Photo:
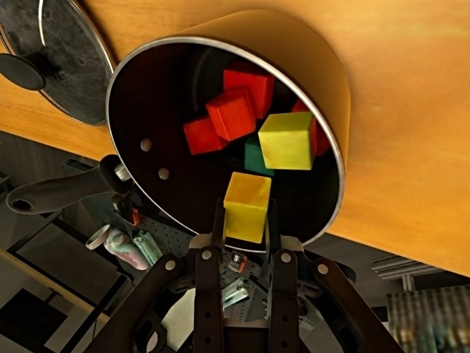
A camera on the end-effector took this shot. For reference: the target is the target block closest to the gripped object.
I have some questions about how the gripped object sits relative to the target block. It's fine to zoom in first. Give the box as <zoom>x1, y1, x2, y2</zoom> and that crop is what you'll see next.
<zoom>170, 110, 330, 270</zoom>
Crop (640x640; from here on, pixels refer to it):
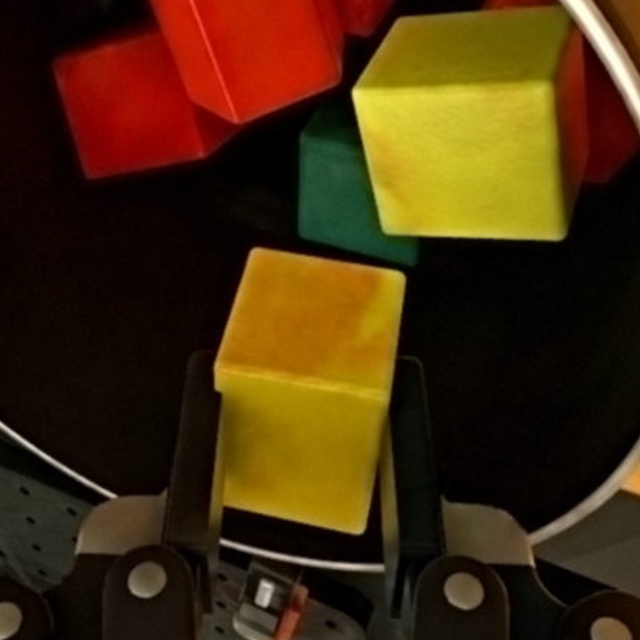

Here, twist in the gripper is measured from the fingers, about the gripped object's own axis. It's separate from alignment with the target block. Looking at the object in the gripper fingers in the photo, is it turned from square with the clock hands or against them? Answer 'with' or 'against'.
with

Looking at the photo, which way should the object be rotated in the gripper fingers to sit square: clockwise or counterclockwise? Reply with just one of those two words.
counterclockwise

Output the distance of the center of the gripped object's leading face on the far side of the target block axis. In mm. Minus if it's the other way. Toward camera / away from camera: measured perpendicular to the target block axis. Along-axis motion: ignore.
-11.9

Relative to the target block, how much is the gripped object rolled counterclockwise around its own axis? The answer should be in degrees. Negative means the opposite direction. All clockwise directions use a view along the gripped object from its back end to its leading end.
-2

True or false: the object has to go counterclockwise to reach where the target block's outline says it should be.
True.

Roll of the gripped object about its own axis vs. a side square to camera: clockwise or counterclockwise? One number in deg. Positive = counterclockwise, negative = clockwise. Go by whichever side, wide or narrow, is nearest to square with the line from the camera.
+4

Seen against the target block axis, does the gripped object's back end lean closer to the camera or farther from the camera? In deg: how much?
Closer, 3°
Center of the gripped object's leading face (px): (320, 334)
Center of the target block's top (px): (358, 204)
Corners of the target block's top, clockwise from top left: (297, 134), (429, 164), (415, 270), (295, 238)
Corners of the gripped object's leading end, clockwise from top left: (251, 243), (407, 268), (381, 413), (247, 389)
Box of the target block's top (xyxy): [295, 134, 429, 270]
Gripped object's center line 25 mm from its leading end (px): (298, 438)
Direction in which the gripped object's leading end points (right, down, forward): [0.20, -0.66, 0.72]

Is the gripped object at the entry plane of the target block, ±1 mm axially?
No
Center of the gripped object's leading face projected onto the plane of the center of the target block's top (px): (398, 180)
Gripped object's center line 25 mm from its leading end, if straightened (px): (270, 432)
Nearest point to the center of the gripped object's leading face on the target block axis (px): (276, 354)
